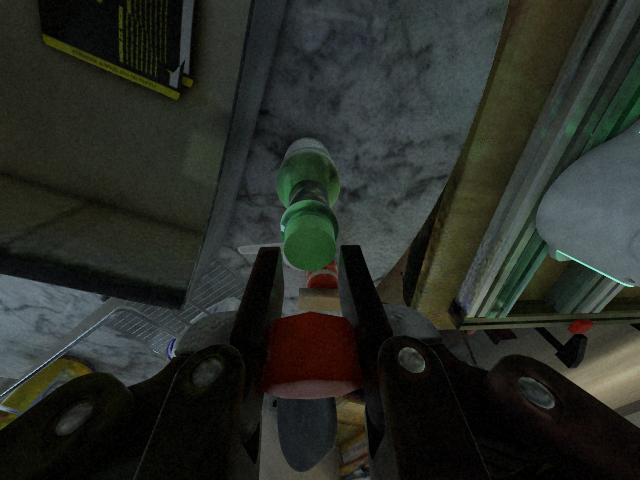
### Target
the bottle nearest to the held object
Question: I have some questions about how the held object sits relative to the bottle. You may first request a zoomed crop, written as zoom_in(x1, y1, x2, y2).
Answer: zoom_in(200, 210, 440, 450)
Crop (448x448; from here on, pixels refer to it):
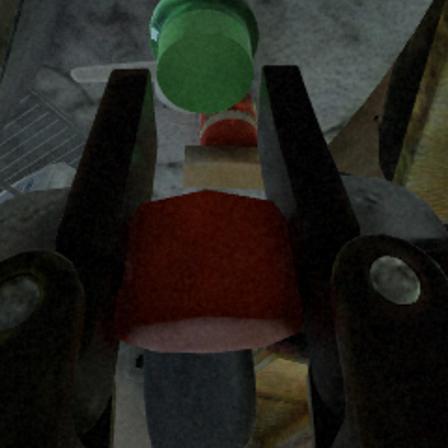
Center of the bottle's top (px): [205, 76]
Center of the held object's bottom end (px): [208, 228]
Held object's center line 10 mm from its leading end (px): [209, 305]
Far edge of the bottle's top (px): [206, 114]
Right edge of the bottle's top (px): [254, 74]
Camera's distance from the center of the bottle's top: 9.2 cm
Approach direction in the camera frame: [-0.05, -0.52, 0.85]
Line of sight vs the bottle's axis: 34°
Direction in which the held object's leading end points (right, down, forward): [-0.04, -0.72, 0.69]
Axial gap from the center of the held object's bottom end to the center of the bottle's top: 37.8 mm
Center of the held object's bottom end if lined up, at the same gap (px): [209, 221]
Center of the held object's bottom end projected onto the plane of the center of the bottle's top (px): [204, 81]
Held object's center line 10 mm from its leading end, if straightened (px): [210, 297]
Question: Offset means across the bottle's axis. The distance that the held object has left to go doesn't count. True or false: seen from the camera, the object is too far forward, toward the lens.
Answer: False
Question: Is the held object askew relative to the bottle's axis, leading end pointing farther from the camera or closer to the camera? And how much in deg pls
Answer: Closer, 15°
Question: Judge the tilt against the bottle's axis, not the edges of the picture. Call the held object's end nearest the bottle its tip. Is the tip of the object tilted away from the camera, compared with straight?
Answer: No
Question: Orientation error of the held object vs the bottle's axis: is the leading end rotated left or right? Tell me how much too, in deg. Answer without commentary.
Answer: Right, 1°
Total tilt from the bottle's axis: 15°
